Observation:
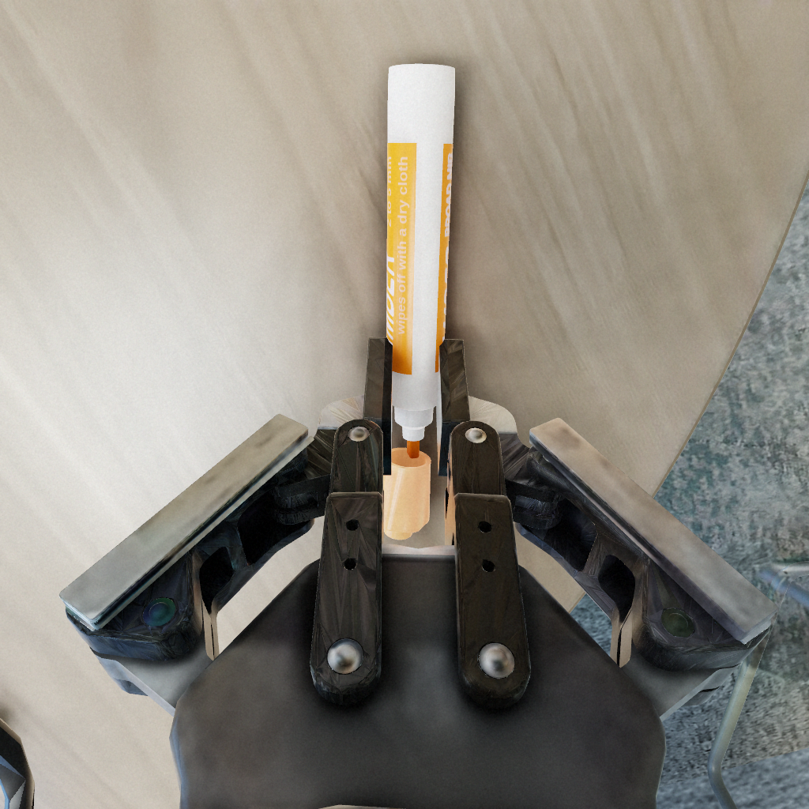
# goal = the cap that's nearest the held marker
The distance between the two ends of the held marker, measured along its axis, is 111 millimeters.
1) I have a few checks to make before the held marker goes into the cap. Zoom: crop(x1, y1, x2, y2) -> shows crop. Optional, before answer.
crop(350, 330, 490, 470)
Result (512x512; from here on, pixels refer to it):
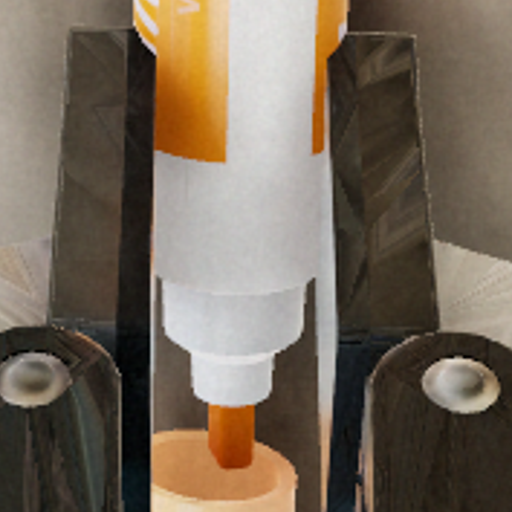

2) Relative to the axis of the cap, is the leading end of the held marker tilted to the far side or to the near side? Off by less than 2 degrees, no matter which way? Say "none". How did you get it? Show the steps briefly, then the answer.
If it were straight, the held marker would be seen about 65° from end-on
It's seen about 62° from end-on
Its back end leans 65 - 62 = 3° to the near side, so its leading end points to the far side
Final answer: Far side

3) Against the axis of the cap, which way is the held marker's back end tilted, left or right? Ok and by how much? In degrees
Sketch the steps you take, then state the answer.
Leading end at [230, 460]
30 mm back along its center line: [237, 142]
If it were straight, that would be at [270, 139]
The difference has a component of 32.1 px left
At about 11.86 px/mm, that's 32.1 / 11.86 = 2.7 mm
Its back end leans asin(2.7 / 30) = 5° that way, so its leading end points right
Final answer: 5 degrees left
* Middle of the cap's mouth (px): [209, 466]
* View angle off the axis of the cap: 65 degrees
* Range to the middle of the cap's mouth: 19.6 cm
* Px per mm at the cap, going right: 11.2
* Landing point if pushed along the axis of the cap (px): [229, 465]
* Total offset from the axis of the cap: 1.9 mm
